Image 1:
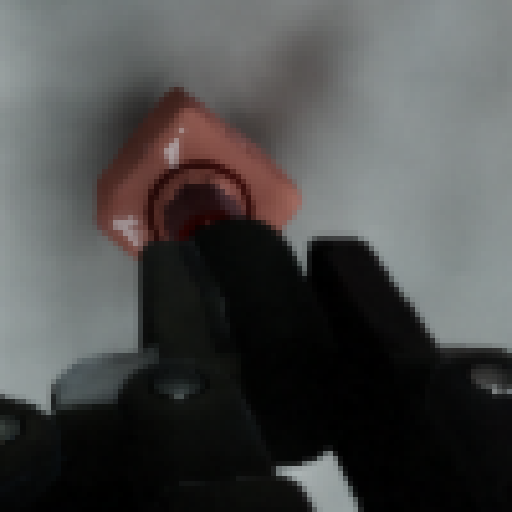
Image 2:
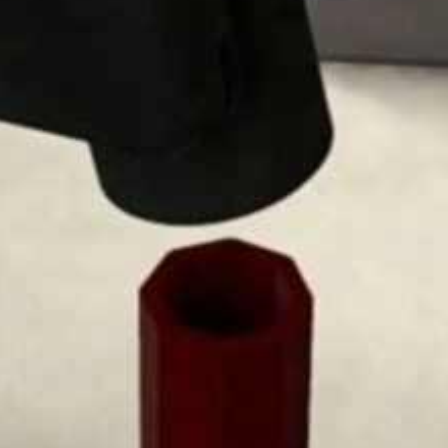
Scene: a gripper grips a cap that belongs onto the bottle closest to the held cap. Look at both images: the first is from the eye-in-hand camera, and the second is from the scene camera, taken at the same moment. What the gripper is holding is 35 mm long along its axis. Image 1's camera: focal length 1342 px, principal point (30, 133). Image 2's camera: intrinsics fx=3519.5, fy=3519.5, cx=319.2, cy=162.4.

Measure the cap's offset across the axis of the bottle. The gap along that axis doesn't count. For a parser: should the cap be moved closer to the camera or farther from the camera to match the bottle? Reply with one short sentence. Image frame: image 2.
It should be moved farther from the camera.

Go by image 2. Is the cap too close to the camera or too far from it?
Too close

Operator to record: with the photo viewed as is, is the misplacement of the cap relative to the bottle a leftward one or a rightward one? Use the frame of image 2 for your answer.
Leftward

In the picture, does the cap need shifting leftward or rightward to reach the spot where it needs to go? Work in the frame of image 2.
It needs shifting rightward.

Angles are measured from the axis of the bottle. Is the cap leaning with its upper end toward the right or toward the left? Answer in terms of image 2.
Its upper end is leaning toward the left.

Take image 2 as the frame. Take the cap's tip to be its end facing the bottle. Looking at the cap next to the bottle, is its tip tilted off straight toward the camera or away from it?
Its tip is tilted off toward the camera.

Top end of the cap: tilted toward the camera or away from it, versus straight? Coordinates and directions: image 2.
Away

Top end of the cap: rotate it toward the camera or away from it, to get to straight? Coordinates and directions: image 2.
Toward
